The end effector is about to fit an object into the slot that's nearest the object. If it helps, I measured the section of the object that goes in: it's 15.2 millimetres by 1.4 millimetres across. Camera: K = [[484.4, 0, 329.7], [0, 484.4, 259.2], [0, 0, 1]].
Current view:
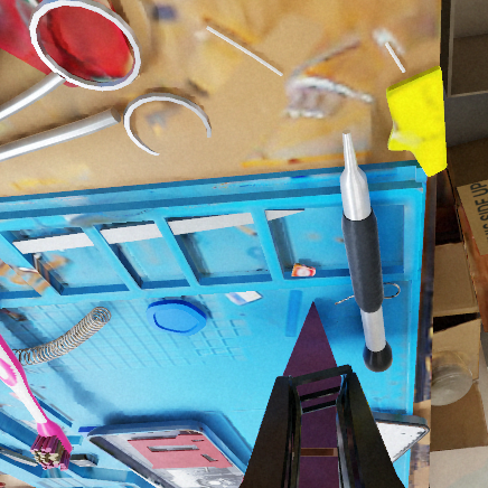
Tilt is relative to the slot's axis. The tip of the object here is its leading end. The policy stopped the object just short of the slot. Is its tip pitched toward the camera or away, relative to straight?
Its tip is pitched away from the camera.
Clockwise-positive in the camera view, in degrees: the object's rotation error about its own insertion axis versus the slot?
-14.6°
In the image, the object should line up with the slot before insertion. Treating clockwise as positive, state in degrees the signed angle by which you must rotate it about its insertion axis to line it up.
+14.6°
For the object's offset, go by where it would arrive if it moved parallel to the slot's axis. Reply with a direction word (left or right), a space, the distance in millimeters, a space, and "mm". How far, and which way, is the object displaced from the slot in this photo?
right 3.6 mm
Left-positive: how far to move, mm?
3.6 mm
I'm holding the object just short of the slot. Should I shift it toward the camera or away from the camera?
I should shift it toward the camera.
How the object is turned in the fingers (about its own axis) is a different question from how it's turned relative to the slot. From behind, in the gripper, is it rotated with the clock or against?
against
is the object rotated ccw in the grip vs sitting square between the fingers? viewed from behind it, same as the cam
yes
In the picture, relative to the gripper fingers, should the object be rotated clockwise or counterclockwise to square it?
It should be rotated clockwise.
